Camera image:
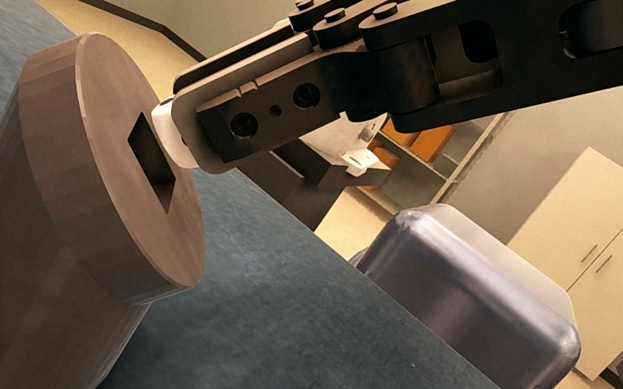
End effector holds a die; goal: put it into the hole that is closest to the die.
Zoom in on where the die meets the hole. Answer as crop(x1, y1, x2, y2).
crop(20, 20, 240, 240)
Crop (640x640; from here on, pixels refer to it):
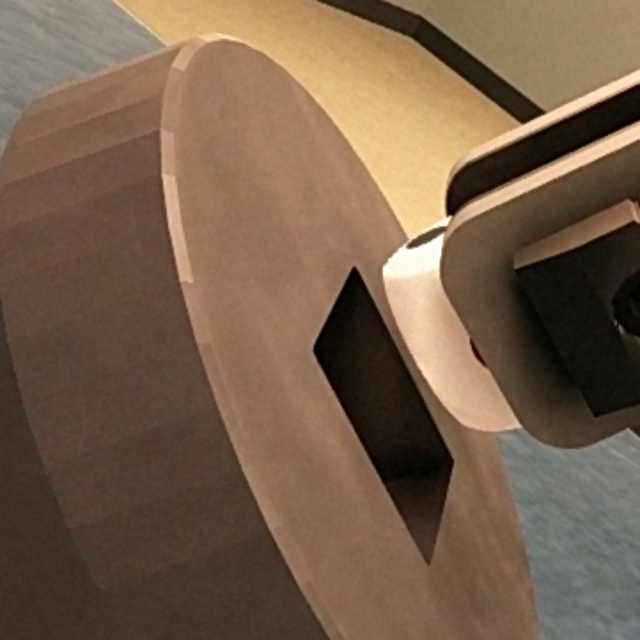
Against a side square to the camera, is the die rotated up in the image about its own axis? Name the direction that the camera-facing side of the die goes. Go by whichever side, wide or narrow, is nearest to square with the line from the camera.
No
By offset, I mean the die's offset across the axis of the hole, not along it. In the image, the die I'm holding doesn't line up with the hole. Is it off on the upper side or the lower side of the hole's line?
upper
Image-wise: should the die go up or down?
Down
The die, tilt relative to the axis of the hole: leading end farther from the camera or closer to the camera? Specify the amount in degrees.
Closer, 3°
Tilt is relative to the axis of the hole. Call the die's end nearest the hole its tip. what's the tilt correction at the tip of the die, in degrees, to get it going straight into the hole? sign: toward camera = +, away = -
-3°
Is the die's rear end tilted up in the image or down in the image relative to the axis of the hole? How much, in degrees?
Up, 6°
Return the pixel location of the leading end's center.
(426, 347)
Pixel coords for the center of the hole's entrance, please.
(390, 411)
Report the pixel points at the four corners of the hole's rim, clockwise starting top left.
(354, 262), (454, 461), (429, 570), (311, 349)
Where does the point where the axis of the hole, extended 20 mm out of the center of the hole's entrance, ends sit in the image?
(595, 340)
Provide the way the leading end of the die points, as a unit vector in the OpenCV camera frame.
[-0.90, 0.43, -0.01]
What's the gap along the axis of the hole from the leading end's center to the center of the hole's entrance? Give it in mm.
5.0 mm
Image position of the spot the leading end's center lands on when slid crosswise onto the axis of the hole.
(442, 393)
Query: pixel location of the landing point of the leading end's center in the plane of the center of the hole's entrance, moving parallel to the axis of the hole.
(375, 365)
